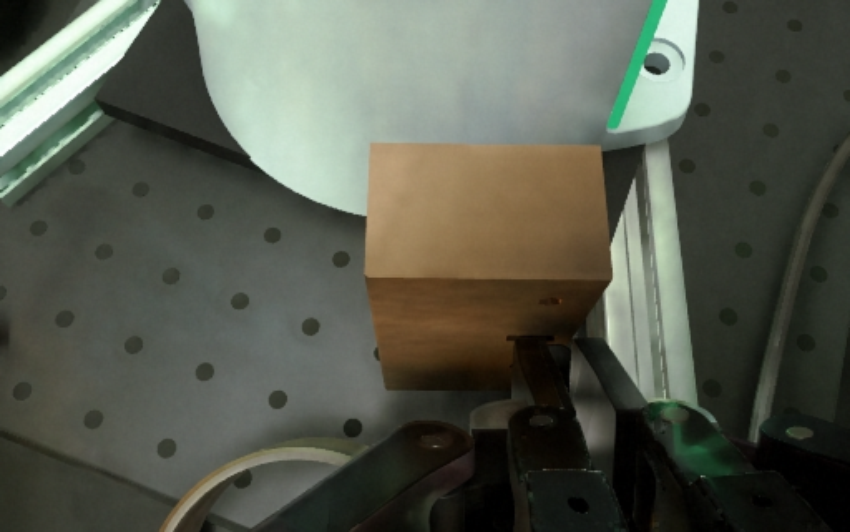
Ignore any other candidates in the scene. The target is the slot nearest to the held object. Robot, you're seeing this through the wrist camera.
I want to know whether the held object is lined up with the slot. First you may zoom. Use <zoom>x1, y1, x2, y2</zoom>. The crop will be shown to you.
<zoom>460, 270, 630, 440</zoom>
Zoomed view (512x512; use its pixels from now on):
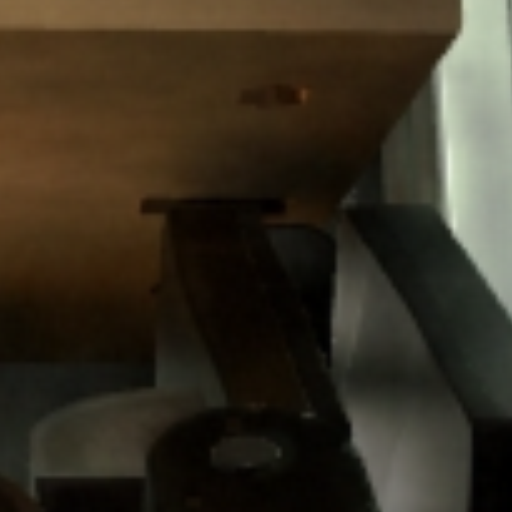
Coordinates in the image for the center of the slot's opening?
x=215, y=206
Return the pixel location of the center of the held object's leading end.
x=282, y=226
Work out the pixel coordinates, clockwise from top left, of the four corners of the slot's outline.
x=144, y=196, x=295, y=198, x=284, y=216, x=137, y=214
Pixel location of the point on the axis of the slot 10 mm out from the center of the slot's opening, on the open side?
x=221, y=329
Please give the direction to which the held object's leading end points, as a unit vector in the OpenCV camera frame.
[0.01, -0.93, 0.36]
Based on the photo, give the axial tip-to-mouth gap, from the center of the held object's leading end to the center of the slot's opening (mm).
2 mm
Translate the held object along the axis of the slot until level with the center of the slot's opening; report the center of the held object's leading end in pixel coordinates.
x=281, y=203
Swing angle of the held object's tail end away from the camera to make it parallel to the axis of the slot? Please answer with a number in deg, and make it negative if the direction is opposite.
-1
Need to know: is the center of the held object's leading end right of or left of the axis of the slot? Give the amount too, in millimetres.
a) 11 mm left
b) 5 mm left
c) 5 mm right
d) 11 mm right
c
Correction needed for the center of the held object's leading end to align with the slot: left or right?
Left
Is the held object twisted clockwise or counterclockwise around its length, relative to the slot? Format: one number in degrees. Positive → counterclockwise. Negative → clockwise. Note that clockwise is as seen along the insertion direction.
+7
